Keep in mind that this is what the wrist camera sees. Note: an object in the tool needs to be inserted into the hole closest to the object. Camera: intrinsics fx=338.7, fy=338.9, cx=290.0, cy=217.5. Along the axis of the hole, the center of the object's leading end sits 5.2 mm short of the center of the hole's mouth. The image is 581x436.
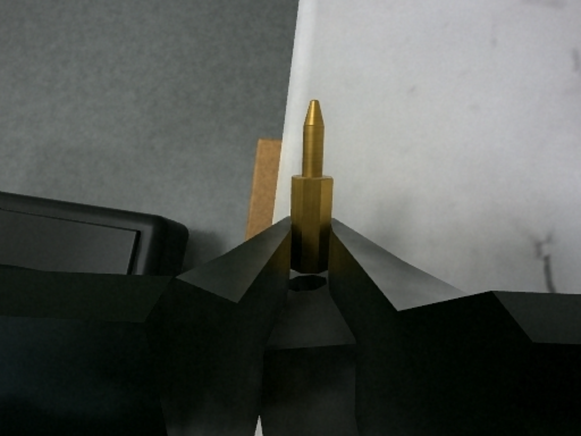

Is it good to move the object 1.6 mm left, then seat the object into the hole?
Not yet. Swing the object's rear end 8° left and 3° away from the camera, pivoting on its leading end. Then make that move, and push it straight in.
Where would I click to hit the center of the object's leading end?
x=309, y=266
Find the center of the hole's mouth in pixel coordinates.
x=305, y=282
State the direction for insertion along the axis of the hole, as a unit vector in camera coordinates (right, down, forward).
[0.11, 0.98, 0.17]
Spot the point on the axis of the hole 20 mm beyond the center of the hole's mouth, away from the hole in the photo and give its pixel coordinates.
x=298, y=220
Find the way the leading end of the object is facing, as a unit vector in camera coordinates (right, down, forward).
[-0.02, 0.97, 0.23]
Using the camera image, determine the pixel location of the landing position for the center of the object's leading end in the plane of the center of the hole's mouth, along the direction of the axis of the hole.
x=310, y=282
